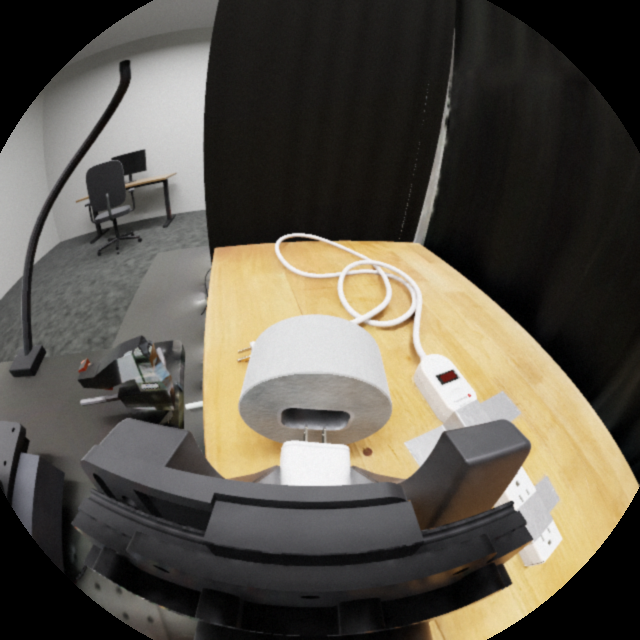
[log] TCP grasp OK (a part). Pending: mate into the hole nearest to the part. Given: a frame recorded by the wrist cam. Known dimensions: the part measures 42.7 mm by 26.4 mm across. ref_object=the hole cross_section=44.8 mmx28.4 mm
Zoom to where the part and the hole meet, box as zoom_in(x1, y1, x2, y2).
zoom_in(260, 380, 380, 500)
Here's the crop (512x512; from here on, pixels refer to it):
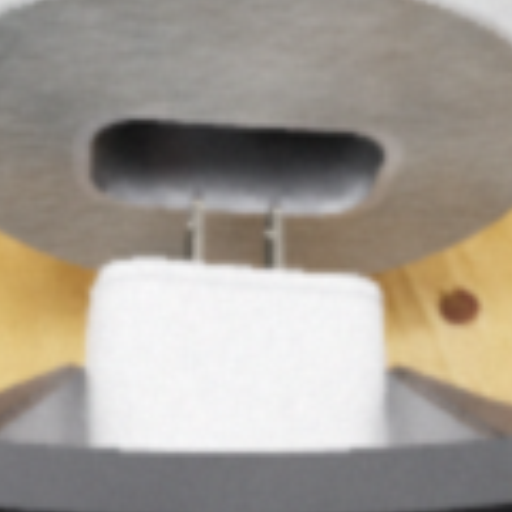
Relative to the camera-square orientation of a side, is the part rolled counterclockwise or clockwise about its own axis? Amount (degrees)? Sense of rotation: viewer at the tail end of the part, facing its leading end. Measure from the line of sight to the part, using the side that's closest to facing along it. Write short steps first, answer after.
Across its leading end, its midline runs from (190,200) to (277,209)
Square to the camera, that would run from (190,204) to (279,205)
So it's rolled about 14° clockwise
=> 14° clockwise
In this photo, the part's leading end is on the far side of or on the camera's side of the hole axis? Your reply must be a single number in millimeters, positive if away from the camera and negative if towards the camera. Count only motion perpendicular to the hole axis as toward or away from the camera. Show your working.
Leading end at (234,205), hole at (235,171)
Gap along the axis ≈ 2.1 mm
Pushed straight in, it lands at (234,194)
Its miss has a component of 22.3 px away from the camera
Scale that way ≈ 2.87 px/mm
Offset = 22.3 / 2.87 = 7.8 mm
=> 7.8
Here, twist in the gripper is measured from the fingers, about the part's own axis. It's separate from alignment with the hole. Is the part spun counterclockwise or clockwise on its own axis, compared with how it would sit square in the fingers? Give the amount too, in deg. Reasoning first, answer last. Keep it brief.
Across its leading end, its midline runs from (190,200) to (277,209)
Square in the fingers, that would run from (190,204) to (279,205)
So it's rolled about 13° clockwise
=> 13° clockwise
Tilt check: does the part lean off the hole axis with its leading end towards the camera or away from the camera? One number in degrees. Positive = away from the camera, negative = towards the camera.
-1
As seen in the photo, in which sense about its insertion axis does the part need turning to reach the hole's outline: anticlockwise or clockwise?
anticlockwise
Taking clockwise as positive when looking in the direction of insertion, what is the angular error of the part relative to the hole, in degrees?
8°
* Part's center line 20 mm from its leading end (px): (234,320)
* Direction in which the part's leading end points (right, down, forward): [-0.01, -0.64, 0.76]
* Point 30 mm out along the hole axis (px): (233,351)
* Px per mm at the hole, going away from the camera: 3.0
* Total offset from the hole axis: 7.8 mm
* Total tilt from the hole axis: 1°
